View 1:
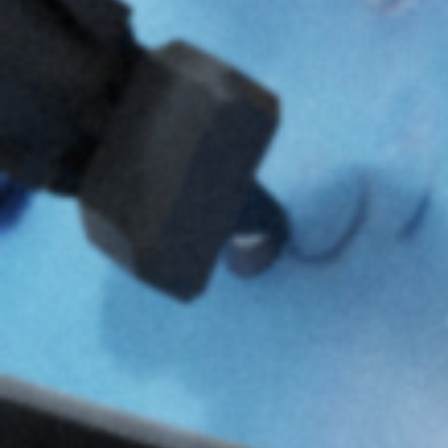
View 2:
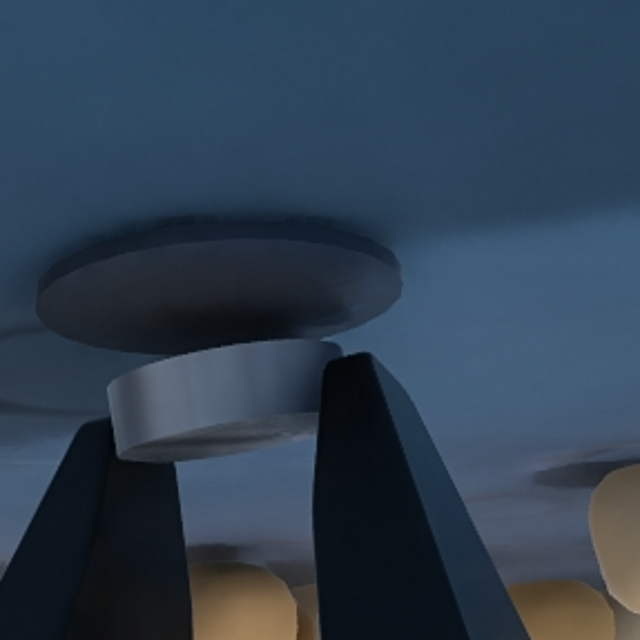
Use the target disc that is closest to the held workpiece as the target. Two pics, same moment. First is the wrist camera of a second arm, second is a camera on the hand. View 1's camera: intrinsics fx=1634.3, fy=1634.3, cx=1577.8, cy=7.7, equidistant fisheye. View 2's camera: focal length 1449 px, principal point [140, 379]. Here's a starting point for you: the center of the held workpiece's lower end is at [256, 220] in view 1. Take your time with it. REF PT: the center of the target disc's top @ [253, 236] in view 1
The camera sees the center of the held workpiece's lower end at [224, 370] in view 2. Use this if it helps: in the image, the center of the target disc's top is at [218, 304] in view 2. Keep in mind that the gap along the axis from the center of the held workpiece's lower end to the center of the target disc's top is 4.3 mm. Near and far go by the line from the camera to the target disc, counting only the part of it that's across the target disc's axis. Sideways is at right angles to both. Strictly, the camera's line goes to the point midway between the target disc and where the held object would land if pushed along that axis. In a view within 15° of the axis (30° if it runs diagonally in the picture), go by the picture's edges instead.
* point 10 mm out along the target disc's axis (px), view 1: [236, 221]
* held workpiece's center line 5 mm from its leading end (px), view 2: [234, 428]
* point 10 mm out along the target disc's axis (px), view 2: [225, 423]
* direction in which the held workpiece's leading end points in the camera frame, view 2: [-0.16, -0.97, 0.19]
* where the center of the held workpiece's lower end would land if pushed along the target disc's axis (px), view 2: [221, 321]
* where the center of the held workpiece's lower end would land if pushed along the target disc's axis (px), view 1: [263, 227]

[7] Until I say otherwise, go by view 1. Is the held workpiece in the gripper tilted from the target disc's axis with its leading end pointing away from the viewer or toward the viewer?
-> toward

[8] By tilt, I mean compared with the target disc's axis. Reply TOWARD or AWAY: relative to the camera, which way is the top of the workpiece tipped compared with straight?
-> AWAY

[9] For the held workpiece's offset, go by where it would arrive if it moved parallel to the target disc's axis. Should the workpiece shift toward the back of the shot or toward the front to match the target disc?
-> Toward the back

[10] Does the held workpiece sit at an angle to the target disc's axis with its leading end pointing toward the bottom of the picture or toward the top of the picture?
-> down
